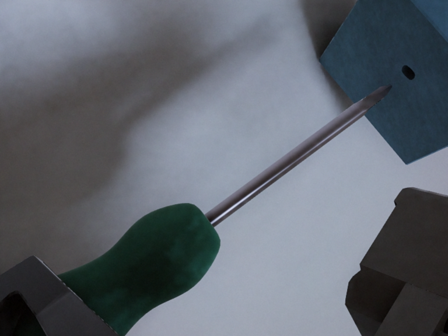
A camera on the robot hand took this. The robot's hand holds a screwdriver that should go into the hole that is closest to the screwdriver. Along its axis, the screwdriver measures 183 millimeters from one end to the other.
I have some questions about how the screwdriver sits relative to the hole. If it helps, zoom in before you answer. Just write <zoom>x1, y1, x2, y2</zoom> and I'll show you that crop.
<zoom>298, 30, 448, 180</zoom>
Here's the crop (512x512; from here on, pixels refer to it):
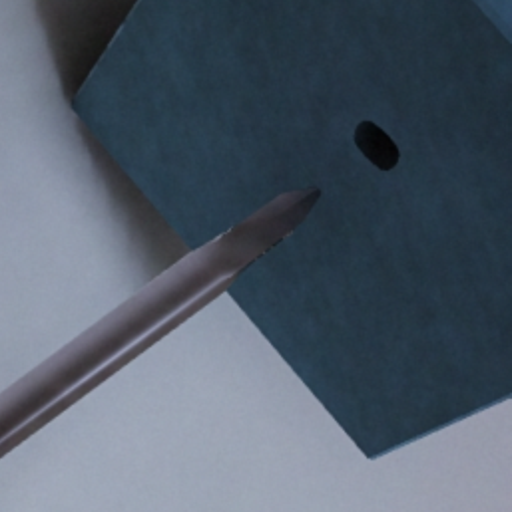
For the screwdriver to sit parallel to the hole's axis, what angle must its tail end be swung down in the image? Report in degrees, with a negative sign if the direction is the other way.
1.5
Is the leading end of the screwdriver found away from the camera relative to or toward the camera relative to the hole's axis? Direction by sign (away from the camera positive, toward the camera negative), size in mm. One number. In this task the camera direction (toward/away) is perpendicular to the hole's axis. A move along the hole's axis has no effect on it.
-4.1
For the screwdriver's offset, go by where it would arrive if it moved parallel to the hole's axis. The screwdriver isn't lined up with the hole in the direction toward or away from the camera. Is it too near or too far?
Too near
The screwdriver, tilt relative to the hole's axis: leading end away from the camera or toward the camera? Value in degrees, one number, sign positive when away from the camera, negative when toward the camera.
-2.0
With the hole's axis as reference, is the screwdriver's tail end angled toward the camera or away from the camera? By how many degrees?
2.0 degrees away
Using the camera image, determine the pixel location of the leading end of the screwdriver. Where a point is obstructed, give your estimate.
(317, 190)
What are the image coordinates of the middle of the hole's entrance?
(376, 145)
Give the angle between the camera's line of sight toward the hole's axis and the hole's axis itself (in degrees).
58.4
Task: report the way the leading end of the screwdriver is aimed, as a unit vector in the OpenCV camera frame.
[0.80, -0.58, 0.14]
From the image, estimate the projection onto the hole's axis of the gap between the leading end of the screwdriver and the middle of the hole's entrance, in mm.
10.2
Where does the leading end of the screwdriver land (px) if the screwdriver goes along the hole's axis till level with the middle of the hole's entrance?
(394, 130)
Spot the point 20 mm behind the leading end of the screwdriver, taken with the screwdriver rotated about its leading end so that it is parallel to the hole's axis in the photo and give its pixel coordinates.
(163, 311)
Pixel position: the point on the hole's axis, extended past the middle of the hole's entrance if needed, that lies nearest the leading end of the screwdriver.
(301, 204)
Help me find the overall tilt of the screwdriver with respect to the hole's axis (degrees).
2.5
